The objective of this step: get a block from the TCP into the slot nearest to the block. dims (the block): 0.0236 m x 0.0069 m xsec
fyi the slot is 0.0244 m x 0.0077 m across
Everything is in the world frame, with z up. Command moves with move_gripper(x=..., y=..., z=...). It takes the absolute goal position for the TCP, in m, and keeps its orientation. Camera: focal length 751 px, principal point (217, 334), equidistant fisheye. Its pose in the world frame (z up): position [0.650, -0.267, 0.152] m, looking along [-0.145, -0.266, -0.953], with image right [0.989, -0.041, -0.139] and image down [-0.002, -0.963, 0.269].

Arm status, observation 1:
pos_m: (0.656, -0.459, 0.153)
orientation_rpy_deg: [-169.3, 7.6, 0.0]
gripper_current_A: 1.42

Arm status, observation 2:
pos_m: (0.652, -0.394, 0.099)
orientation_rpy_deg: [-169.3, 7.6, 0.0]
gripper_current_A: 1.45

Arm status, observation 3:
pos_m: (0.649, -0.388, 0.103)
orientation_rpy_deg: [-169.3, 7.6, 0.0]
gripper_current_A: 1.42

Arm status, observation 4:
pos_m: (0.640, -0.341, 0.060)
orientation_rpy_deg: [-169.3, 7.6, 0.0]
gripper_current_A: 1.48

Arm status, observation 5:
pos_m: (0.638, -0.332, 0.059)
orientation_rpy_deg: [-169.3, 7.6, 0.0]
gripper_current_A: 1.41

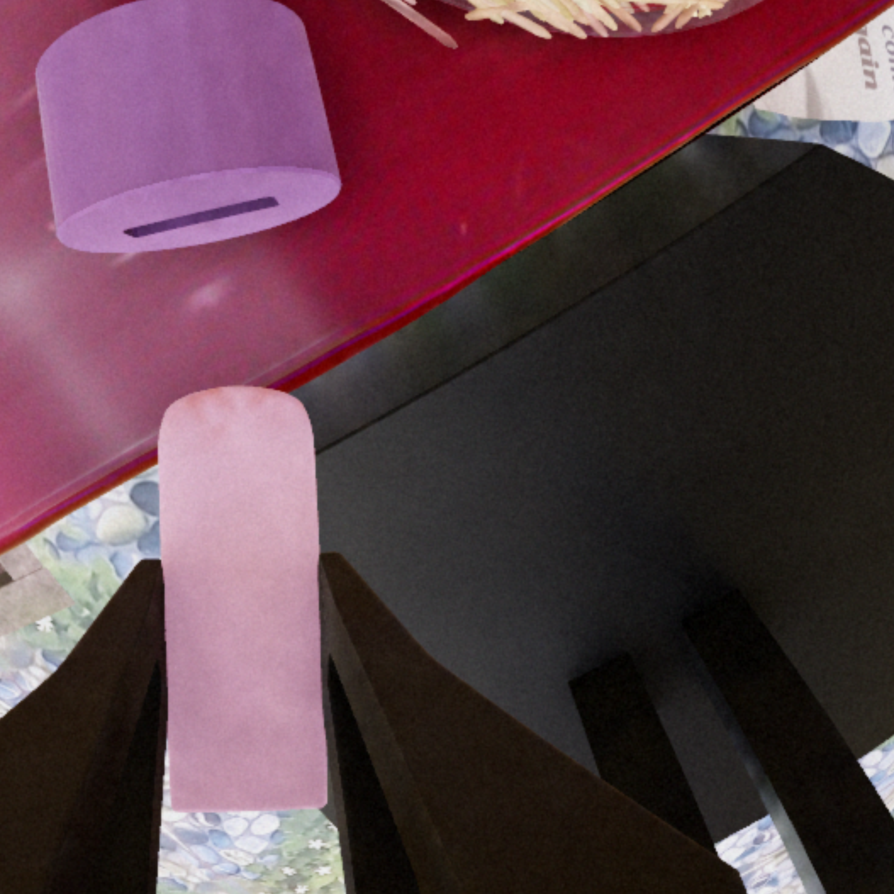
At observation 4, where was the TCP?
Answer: (0.640, -0.341, 0.060)

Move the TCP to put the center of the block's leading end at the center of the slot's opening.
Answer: move_gripper(x=0.633, y=-0.306, z=0.053)

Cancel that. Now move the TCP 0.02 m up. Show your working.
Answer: Now at (0.638, -0.332, 0.059)
Move by (0.000, 0.000, 0.020)
x: 0.638 + 0.000 = 0.638
y: -0.332 + 0.000 = -0.332
z: 0.059 + 0.020 = 0.079
Final answer: move_gripper(x=0.638, y=-0.332, z=0.079)

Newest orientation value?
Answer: [-169.3, 7.6, 0.0]
